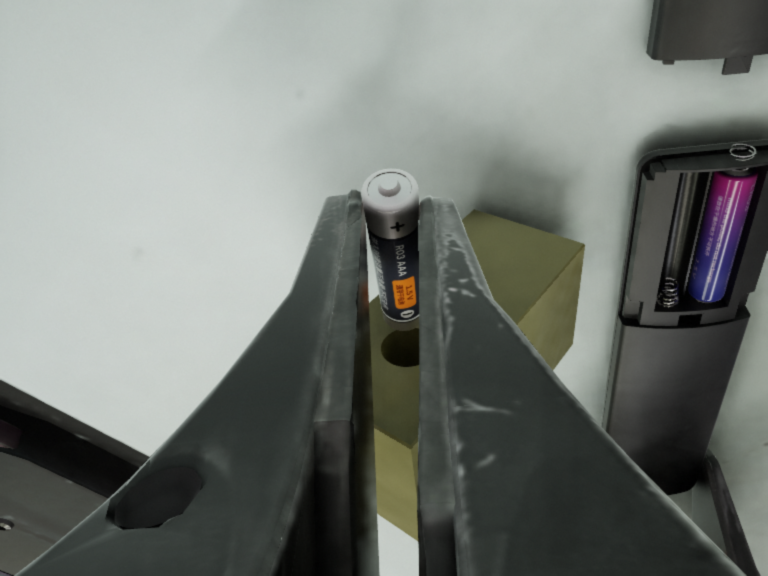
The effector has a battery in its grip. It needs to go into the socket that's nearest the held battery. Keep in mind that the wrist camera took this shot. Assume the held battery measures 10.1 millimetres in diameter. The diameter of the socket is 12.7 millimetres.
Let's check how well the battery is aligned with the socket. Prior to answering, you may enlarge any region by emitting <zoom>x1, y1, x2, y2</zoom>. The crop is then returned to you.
<zoom>250, 150, 550, 450</zoom>
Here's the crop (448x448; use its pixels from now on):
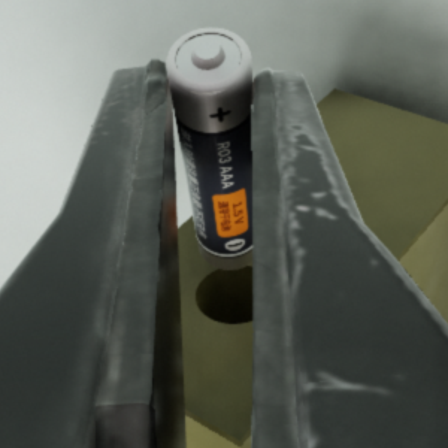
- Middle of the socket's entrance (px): (236, 293)
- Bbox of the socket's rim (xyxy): [195, 265, 277, 323]
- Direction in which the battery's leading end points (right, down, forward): [0.09, 0.54, 0.83]
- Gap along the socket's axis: 5.3 mm
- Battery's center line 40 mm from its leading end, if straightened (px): (204, 11)
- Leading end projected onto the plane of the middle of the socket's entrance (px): (233, 268)

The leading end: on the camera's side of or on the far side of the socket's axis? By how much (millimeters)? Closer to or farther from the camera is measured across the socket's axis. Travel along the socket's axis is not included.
Far side, 5.7 mm

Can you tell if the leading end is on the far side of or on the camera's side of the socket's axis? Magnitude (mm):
Far side, 5.7 mm

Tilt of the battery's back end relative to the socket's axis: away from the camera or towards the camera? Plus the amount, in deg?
Towards, 17 degrees
